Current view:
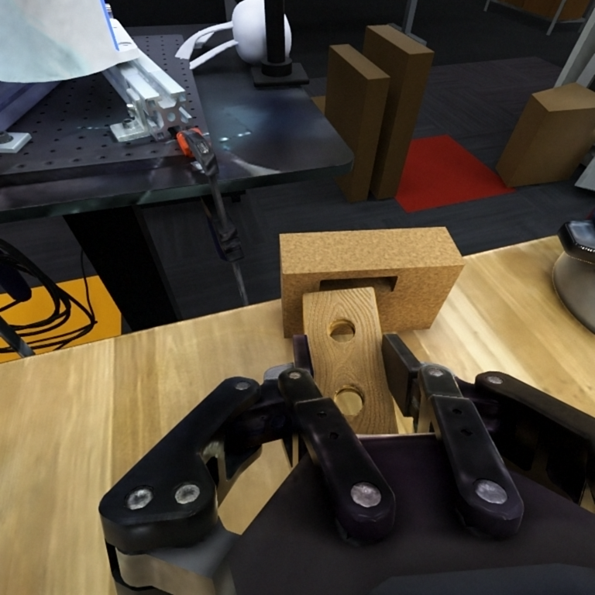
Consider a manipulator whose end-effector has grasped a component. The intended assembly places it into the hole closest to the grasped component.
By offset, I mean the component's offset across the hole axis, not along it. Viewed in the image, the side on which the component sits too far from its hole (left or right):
Left
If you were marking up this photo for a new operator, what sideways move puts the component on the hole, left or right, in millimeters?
Right, 12 mm
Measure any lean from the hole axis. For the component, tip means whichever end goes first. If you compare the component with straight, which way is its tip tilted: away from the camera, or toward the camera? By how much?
Toward the camera, 4 degrees
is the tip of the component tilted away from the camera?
no
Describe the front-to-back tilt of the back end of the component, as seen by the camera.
Leaning away from the camera
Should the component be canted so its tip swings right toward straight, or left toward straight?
Left
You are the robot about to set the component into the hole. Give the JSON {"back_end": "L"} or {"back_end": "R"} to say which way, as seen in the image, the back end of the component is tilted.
{"back_end": "L"}
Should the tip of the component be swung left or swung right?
It should be swung left.
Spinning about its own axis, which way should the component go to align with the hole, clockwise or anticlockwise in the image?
It should go clockwise.
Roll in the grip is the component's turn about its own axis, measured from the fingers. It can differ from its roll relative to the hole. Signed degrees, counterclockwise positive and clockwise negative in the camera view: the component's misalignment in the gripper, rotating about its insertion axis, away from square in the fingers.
9°
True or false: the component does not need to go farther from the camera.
False
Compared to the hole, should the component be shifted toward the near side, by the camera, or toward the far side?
Toward the far side, 4 mm.
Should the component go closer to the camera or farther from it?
Farther
